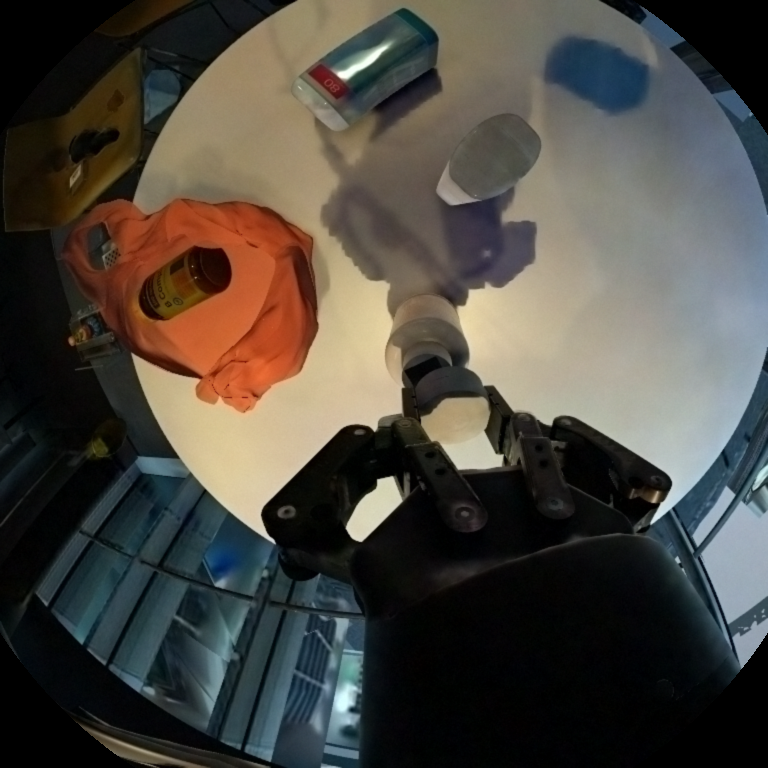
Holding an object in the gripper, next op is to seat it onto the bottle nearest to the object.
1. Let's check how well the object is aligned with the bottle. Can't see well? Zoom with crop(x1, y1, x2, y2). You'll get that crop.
crop(360, 300, 500, 440)
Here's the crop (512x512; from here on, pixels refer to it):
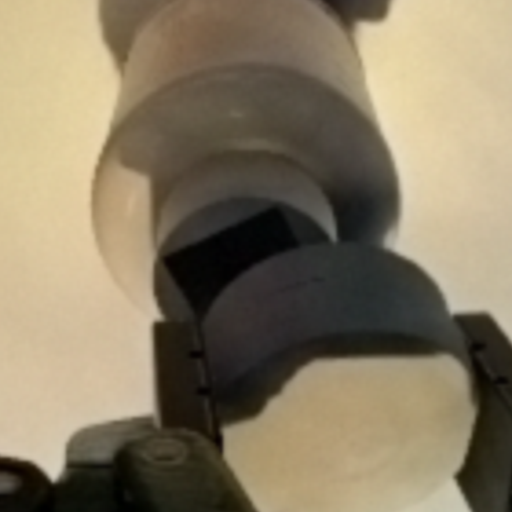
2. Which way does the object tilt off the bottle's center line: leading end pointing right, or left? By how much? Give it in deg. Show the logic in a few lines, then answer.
Leading end at (325, 345)
10 mm back along its center line: (335, 393)
If it were straight, that would be at (329, 384)
The difference has a component of 5.1 px right
At about 7.04 px/mm, that's 5.1 / 7.04 = 0.7 mm
Its rear end leans asin(0.7 / 10) = 4° that way, so its leading end points left
So: left, 4°
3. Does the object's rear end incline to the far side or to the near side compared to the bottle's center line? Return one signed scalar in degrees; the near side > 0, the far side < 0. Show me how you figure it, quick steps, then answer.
Leading end at (325, 345)
10 mm back along its center line: (335, 393)
If it were straight, that would be at (329, 384)
The difference has a component of 9.9 px to the far side
At about 5.81 px/mm, that's 9.9 / 5.81 = 1.7 mm
Its rear end leans asin(1.7 / 10) = 10° that way, so its leading end points to the near side
So: -10
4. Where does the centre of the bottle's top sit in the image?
(247, 283)
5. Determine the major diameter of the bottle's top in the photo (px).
192 px
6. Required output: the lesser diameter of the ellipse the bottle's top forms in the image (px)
167 px
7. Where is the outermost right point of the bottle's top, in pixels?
(344, 276)
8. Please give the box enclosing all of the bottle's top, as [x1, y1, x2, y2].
[152, 196, 344, 363]
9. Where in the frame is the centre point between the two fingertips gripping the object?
(320, 374)
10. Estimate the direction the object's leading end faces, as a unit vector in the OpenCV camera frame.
[0.01, -0.64, 0.77]
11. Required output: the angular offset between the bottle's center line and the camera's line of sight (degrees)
30°
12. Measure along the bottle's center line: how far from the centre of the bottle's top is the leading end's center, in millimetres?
19.0 mm
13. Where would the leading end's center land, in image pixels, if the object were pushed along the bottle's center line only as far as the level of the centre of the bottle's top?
(317, 282)
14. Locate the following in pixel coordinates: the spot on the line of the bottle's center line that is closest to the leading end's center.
(249, 346)
